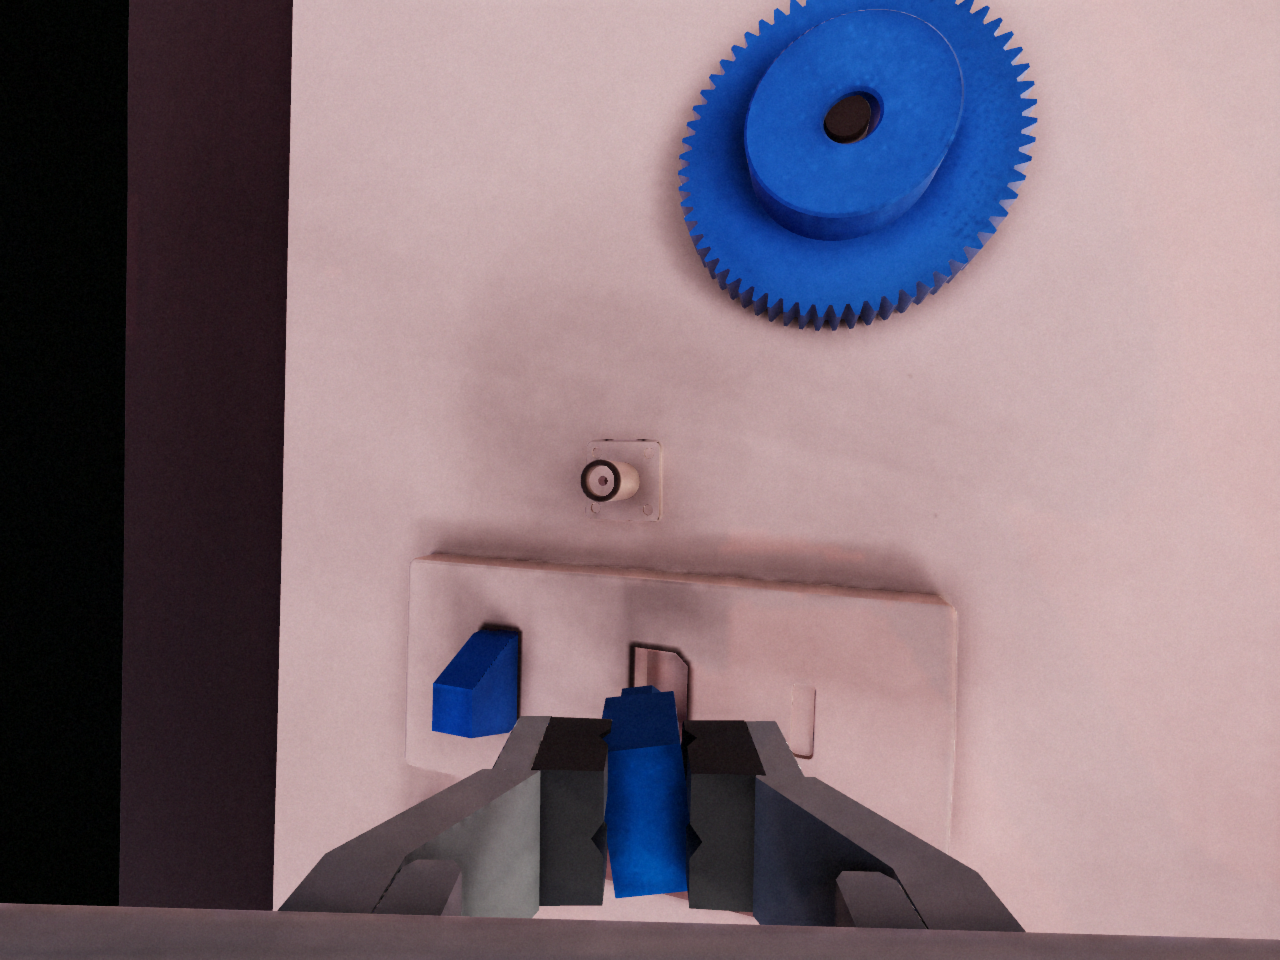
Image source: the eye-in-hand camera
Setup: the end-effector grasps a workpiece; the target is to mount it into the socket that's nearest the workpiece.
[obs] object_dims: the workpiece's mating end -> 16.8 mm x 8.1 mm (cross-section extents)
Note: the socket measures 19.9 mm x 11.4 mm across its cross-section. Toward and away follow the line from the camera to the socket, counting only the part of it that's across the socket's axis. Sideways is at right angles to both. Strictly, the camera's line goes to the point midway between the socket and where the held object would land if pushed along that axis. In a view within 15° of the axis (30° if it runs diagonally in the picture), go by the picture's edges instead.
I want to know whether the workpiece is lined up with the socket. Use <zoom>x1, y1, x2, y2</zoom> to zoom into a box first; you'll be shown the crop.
<zoom>470, 560, 770, 860</zoom>
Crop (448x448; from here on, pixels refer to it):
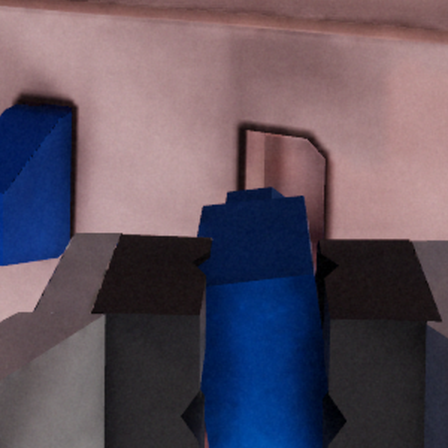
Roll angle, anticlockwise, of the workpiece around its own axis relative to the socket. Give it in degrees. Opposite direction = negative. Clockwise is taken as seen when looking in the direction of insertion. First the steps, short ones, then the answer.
Across its leading end, its midline runs from (235, 256) to (297, 249)
Matched to the socket, that would run from (234, 251) to (297, 253)
So it's rolled about 9° anticlockwise
Answer: 9
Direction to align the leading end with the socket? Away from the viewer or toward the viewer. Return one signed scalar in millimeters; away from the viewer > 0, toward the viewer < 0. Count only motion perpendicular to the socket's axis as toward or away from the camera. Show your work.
Leading end at (266, 252), socket at (282, 207)
Gap along the axis ≈ 9.5 mm
Pushed straight in, it lands at (283, 220)
Its miss has a component of 10.3 px away from the viewer
Scale that way ≈ 6.82 px/mm
Offset = 10.3 / 6.82 = 1.5 mm
Answer: -1.5
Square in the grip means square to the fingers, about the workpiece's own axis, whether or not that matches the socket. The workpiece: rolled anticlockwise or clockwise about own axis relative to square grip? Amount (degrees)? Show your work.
Across its leading end, its midline runs from (235, 256) to (297, 249)
Square in the fingers, that would run from (234, 251) to (297, 253)
So it's rolled about 8° anticlockwise
Answer: 8 degrees anticlockwise
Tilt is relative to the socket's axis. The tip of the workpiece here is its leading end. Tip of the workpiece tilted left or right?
Left
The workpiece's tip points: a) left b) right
a
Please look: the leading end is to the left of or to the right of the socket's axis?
right
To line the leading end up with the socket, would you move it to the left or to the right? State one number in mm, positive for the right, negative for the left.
-1.0
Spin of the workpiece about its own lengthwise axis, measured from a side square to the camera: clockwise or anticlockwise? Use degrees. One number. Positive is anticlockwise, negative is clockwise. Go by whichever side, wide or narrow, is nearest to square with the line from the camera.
8
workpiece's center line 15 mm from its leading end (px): (265, 324)
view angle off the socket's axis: 27 degrees
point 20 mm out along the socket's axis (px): (240, 279)
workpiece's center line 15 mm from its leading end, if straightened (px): (230, 317)
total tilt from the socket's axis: 15 degrees
